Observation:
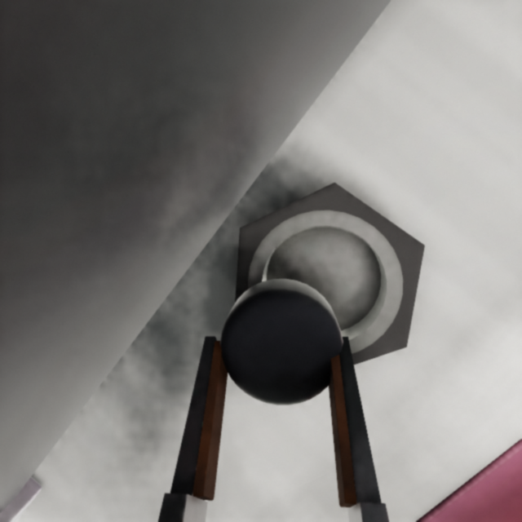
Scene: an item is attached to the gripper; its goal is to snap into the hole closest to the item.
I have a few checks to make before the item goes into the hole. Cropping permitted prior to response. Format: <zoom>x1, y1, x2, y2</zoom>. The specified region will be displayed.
<zoom>120, 150, 440, 470</zoom>
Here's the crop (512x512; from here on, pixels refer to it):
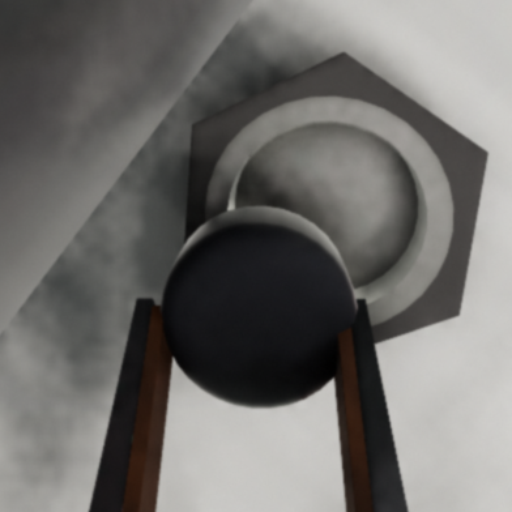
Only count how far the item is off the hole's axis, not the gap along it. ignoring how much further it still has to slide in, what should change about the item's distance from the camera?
make it closer
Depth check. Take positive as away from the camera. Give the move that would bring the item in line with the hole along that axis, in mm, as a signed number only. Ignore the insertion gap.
-18.7
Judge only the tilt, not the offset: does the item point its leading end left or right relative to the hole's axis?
Left
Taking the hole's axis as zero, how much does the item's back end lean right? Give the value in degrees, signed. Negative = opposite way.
+5
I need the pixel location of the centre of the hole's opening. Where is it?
[324, 219]
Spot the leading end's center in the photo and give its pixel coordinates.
[259, 289]
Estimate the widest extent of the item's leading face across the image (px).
175 px
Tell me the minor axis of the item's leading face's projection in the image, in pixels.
163 px
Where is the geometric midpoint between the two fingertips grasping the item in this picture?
[250, 318]
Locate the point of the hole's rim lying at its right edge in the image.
[425, 236]
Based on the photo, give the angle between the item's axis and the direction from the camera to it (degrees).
23 degrees
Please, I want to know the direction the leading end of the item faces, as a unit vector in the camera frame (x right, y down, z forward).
[0.09, -0.19, 0.98]
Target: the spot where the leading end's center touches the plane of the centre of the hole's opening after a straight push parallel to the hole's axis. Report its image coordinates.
[262, 278]
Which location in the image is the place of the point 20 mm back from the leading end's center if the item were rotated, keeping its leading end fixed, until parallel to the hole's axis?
[248, 325]
